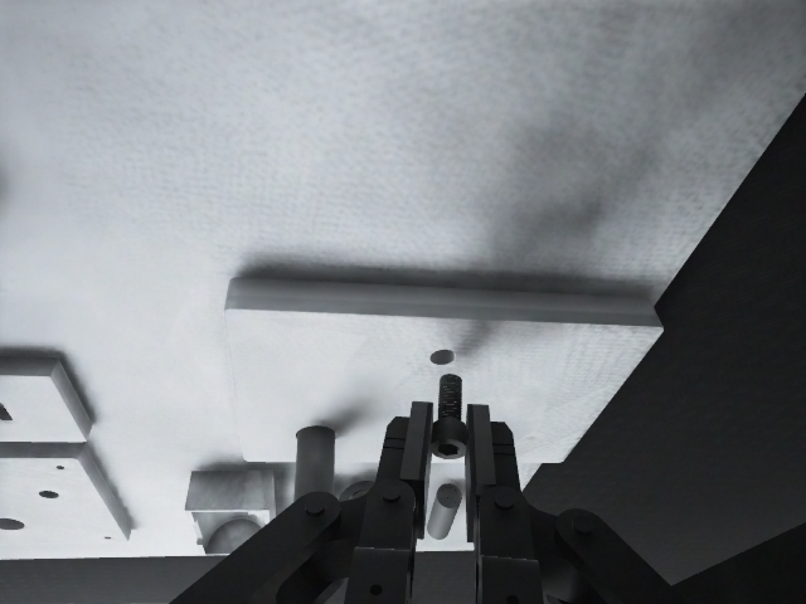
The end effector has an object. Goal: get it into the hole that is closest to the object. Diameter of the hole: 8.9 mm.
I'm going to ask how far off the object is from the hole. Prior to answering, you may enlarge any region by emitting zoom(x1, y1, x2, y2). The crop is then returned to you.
zoom(360, 320, 520, 480)
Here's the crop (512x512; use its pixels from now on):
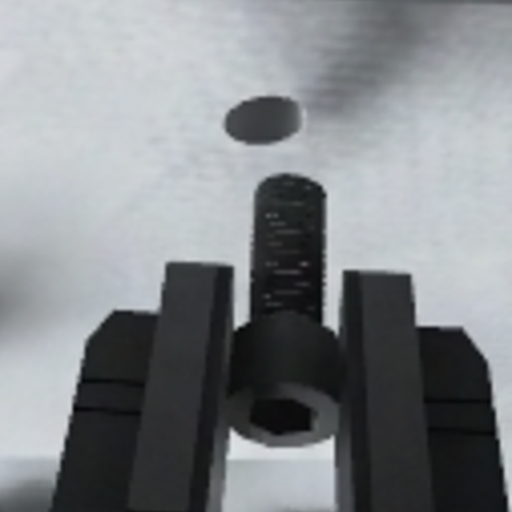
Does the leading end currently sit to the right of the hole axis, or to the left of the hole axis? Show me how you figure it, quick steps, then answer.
Leading end at [290, 193], hole at [265, 121]
Gap along the axis ≈ 8.2 mm
Pushed straight in, it lands at [281, 132]
Its miss has a component of 14.5 px to the right
Scale that way ≈ 8.92 px/mm
Offset = 14.5 / 8.92 = 1.6 mm
Final answer: right
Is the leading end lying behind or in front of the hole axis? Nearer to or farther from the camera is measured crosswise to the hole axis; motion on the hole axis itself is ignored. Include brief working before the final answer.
Leading end at [290, 193], hole at [265, 121]
Gap along the axis ≈ 8.2 mm
Pushed straight in, it lands at [281, 132]
Its miss has a component of 12.7 px away from the viewer
Scale that way ≈ 5.14 px/mm
Offset = 12.7 / 5.14 = 2.5 mm
Final answer: behind
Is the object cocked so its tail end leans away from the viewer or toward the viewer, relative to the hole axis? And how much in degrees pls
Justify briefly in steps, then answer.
If it were straight, the object would be seen about 57° from end-on
It's seen about 52° from end-on
Its tail end leans 57 - 52 = 5° toward the viewer, so its leading end points away from the viewer
Final answer: toward, 5 deg
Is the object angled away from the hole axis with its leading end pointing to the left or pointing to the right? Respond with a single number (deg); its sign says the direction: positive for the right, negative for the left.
8
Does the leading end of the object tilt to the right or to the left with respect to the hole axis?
right
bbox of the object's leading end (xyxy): [254, 170, 326, 215]
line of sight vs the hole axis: 55 deg
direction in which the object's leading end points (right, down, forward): [0.08, -0.70, 0.71]
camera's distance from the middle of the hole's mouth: 20.6 cm
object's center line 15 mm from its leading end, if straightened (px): [307, 314]
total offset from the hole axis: 3.0 mm
